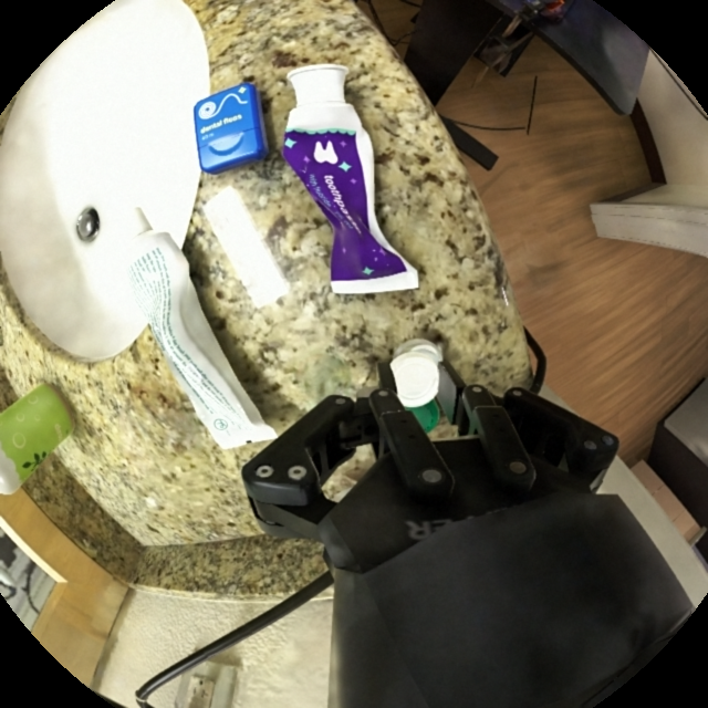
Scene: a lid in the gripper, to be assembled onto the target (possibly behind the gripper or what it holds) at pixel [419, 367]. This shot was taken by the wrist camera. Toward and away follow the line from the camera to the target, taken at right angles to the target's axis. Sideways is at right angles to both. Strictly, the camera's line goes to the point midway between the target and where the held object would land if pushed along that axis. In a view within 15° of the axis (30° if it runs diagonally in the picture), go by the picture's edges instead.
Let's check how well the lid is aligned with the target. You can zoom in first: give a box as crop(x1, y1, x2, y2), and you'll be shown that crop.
crop(360, 310, 480, 430)
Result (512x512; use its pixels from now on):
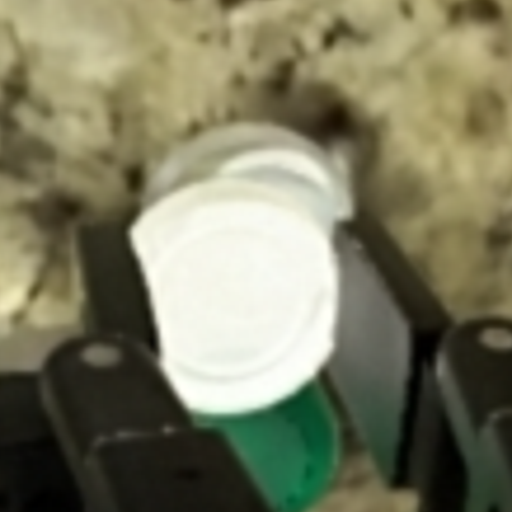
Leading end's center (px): (223, 289)
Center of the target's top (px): (256, 245)
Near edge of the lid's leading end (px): (179, 190)
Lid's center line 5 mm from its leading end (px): (229, 303)
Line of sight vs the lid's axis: 24.9 degrees
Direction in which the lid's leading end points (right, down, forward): [0.02, -0.31, 0.95]
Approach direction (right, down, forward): [0.00, -0.38, 0.92]
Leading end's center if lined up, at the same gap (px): (268, 268)
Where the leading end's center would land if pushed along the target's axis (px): (214, 264)
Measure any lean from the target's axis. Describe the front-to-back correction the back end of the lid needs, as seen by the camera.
Leaning away from the camera
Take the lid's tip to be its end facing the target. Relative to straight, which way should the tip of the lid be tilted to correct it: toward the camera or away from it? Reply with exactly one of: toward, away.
toward
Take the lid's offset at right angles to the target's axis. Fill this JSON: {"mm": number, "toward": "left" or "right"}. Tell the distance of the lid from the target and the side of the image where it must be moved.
{"mm": 6.8, "toward": "right"}
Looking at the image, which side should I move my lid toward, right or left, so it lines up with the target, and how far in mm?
Right, 6.8 mm
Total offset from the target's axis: 6.8 mm
